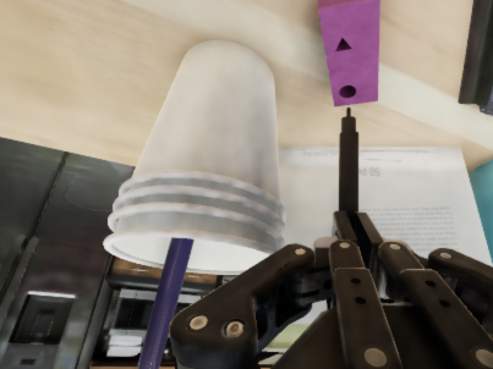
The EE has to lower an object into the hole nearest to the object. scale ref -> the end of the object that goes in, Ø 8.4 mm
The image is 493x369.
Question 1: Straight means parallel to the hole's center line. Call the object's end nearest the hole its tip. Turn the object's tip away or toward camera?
away
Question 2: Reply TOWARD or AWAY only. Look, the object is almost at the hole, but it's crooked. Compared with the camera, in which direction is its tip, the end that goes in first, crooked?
TOWARD
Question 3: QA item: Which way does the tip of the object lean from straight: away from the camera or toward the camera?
The tip leans 17.0° toward the camera.
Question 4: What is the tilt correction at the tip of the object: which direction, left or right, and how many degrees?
Left, 2.8°
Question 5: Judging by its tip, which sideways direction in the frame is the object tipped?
Right
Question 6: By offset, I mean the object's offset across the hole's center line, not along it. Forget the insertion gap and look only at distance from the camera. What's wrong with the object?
Too far from the camera.
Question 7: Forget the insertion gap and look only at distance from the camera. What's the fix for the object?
Move it toward the camera.
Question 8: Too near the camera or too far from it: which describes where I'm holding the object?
Too far from it.
